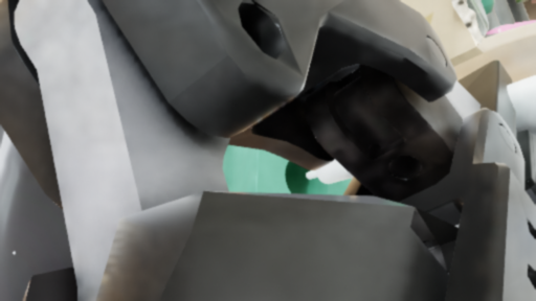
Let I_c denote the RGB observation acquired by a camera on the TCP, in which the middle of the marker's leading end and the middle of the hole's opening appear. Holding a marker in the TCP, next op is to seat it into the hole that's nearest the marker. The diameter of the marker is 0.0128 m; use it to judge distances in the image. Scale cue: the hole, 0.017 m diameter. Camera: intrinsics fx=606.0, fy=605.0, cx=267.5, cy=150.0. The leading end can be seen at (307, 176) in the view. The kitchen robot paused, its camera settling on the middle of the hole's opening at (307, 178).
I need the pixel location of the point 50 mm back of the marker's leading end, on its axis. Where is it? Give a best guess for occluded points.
(424, 140)
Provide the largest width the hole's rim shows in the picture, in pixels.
53 px
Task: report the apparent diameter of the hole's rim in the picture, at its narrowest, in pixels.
41 px
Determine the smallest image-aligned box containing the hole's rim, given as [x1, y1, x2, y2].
[285, 153, 328, 204]
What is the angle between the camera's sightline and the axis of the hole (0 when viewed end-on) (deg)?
39 degrees
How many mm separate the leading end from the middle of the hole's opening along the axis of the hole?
5.4 mm
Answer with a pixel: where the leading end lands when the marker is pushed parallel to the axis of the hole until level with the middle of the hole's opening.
(297, 180)
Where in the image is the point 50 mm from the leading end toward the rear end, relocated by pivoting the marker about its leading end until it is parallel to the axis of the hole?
(424, 124)
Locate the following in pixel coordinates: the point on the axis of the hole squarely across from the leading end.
(317, 174)
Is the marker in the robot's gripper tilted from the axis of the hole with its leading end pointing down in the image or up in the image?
up
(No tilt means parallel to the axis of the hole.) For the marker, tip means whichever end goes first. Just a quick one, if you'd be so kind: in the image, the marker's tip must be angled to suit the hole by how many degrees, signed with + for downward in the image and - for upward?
+4°
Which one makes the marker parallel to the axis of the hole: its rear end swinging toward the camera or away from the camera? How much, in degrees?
away, 3 degrees
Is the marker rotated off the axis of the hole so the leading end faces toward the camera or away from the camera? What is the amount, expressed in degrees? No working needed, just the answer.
away, 3 degrees
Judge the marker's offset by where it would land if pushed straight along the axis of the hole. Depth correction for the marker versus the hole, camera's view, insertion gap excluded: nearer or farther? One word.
farther
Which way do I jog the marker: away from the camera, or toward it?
away
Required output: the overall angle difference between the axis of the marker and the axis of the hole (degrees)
5 degrees
